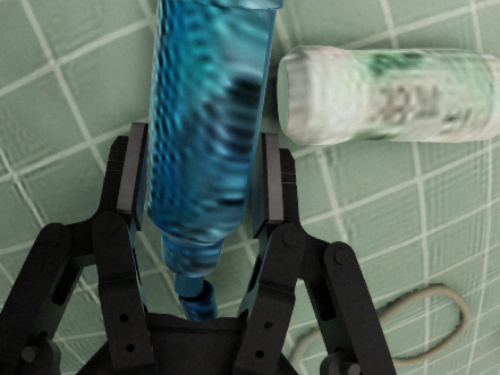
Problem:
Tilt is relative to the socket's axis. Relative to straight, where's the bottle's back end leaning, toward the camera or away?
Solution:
It's leaning toward the camera.
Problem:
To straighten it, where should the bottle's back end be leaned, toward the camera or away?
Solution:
It should be leaned away from the camera.
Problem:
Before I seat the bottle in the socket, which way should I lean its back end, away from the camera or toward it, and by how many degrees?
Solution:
Away from the camera, by 9 degrees.
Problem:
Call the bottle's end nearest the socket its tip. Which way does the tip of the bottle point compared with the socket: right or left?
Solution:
Left
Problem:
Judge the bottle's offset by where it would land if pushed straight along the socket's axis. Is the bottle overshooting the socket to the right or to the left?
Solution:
left
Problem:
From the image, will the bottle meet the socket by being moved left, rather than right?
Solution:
No
